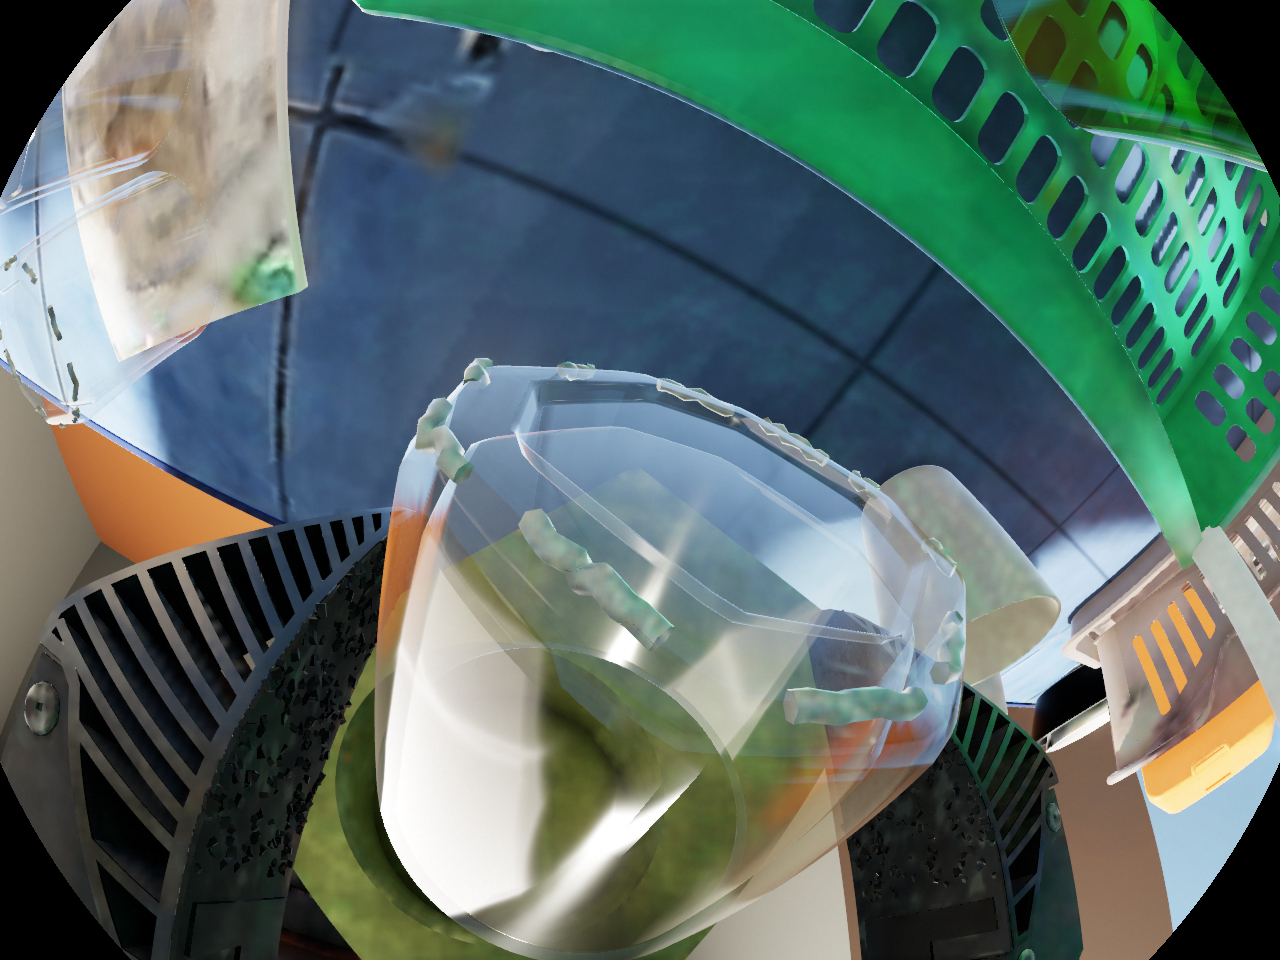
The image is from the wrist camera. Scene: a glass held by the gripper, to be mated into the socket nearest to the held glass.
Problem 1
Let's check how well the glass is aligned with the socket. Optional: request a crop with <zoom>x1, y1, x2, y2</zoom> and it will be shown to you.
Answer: <zoom>130, 230, 860, 960</zoom>
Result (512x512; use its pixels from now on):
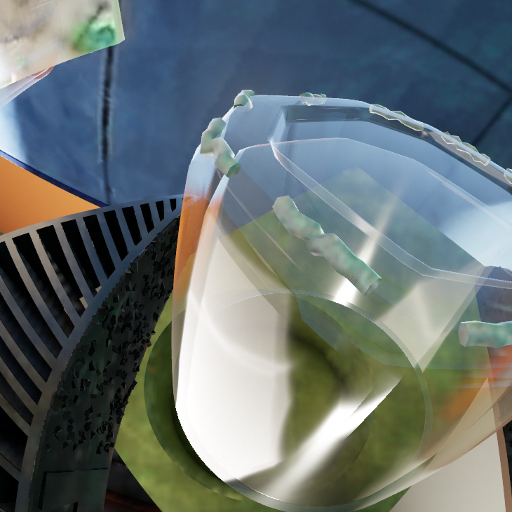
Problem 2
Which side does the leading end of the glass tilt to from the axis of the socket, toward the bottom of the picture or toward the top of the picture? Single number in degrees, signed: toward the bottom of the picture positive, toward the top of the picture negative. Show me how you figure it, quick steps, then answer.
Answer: Leading end at (311,385)
50 mm back along its center line: (384,259)
If it were straight, that would be at (356,314)
The difference has a component of 64.5 px toward the top of the picture
At about 5.21 px/mm, that's 64.5 / 5.21 = 12.4 mm
Its rear end leans asin(12.4 / 50) = 14° that way, so its leading end points toward the bottom of the picture
Answer: 14
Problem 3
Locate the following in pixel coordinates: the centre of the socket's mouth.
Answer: (259,389)
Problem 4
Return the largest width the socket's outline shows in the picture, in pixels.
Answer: 233 px
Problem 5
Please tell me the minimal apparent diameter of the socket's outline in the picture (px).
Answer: 210 px
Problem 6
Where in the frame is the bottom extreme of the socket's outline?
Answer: (248,501)
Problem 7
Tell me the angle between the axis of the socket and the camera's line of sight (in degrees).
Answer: 11°
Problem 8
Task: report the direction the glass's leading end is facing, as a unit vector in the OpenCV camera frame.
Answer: [-0.34, 0.85, 0.41]
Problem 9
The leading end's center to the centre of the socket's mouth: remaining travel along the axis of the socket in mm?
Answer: Can't tell exactly when looking along the axis: about 12 to 24 mm. A side view would settle it.
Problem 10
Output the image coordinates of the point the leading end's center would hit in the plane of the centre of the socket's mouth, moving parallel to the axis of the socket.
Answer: (304,396)
